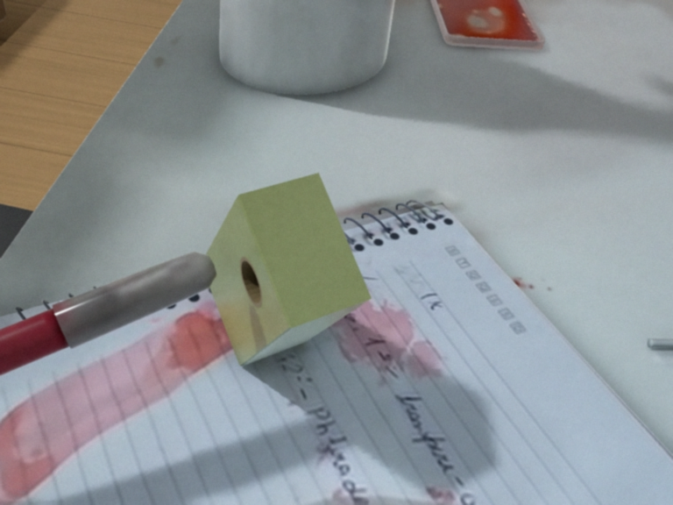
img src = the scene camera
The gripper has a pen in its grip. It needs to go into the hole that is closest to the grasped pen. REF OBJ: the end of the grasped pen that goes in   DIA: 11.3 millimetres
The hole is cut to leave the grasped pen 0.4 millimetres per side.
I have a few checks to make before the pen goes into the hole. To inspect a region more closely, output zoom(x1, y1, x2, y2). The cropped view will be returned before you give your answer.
zoom(50, 130, 270, 350)
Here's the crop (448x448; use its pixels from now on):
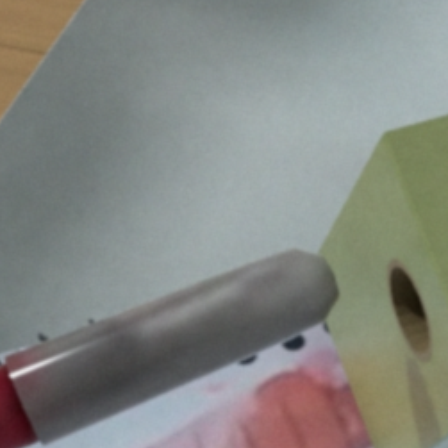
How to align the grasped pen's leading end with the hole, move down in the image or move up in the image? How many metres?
Down, 0.0076 m
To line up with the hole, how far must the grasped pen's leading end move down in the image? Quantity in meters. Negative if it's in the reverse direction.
0.0076
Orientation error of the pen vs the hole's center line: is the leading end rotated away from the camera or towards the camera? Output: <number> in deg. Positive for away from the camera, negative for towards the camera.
-6.6
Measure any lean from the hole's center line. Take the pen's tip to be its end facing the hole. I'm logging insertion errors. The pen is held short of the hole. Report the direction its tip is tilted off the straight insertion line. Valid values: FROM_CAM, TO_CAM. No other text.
TO_CAM
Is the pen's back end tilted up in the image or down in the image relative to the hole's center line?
Down
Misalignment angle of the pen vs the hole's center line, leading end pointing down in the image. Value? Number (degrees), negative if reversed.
-4.9
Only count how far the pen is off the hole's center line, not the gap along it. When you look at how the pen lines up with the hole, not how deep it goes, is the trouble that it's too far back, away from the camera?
Yes
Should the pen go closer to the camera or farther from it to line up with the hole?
Closer
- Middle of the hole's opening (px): [409, 310]
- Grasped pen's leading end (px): [334, 274]
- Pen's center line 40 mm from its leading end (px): [29, 399]
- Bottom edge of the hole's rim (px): [423, 355]
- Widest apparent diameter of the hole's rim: 93 px
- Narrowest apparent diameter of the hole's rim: 28 px
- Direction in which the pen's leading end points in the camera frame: [0.88, -0.38, 0.30]
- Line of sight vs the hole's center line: 72.9 degrees
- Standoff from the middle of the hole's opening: 0.0076 m
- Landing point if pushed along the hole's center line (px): [388, 257]
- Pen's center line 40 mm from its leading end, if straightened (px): [19, 372]
